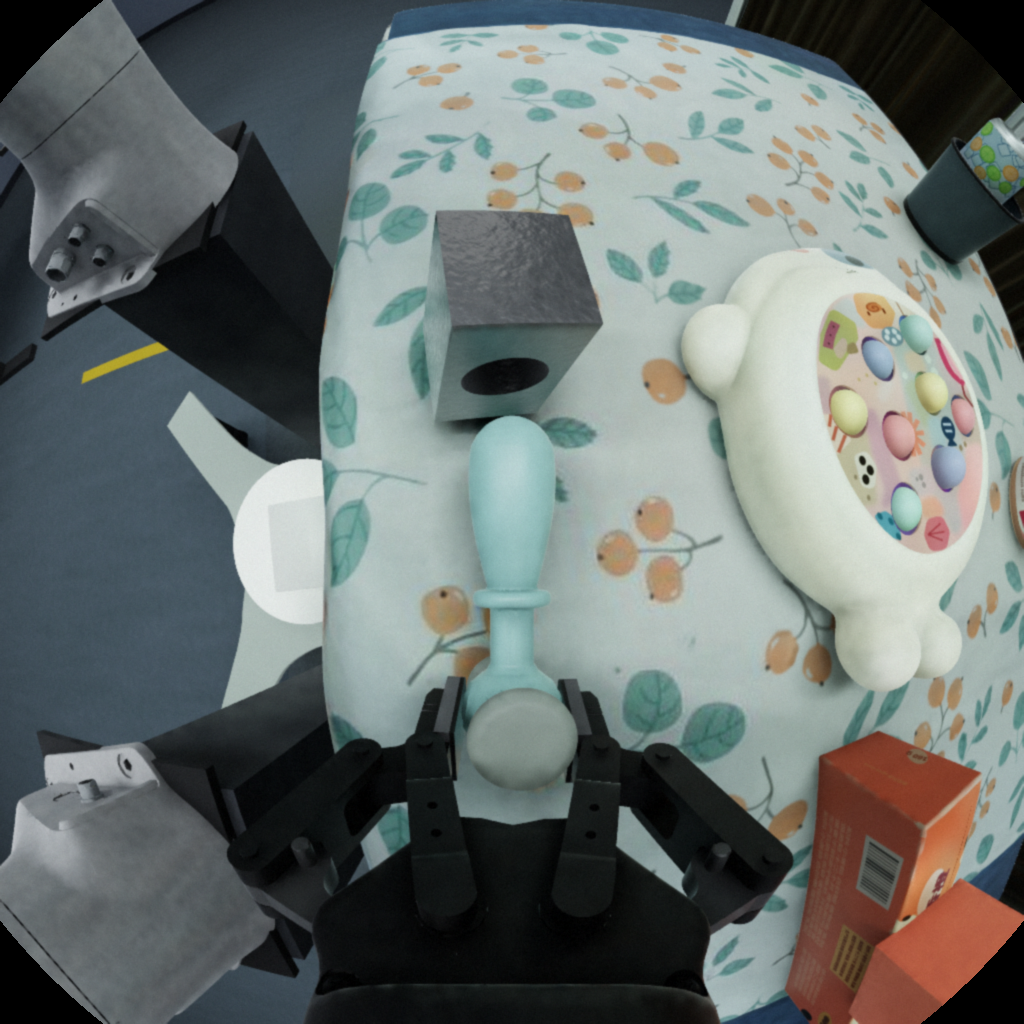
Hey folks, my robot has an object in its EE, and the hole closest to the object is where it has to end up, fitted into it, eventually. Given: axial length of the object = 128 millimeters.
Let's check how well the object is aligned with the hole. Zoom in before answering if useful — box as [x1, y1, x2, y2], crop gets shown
[210, 260, 730, 780]
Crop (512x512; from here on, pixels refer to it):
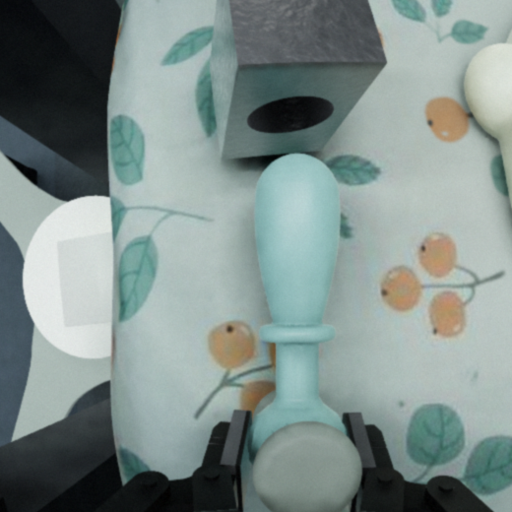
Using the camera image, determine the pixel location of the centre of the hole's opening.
(290, 115)
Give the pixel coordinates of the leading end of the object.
(297, 155)
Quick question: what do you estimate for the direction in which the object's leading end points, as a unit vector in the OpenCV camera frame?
[0.01, -0.99, 0.13]
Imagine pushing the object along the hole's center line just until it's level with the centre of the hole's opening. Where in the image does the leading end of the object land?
(291, 124)
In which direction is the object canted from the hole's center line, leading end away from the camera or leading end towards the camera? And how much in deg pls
away, 1°
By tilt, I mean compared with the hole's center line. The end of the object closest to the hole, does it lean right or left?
It leans right.
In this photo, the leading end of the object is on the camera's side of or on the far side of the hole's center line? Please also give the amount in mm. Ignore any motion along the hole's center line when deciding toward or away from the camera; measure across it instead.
far side, 8.7 mm
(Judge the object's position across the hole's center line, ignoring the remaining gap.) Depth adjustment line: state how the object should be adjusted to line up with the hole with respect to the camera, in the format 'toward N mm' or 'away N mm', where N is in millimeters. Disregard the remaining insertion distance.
toward 8.7 mm
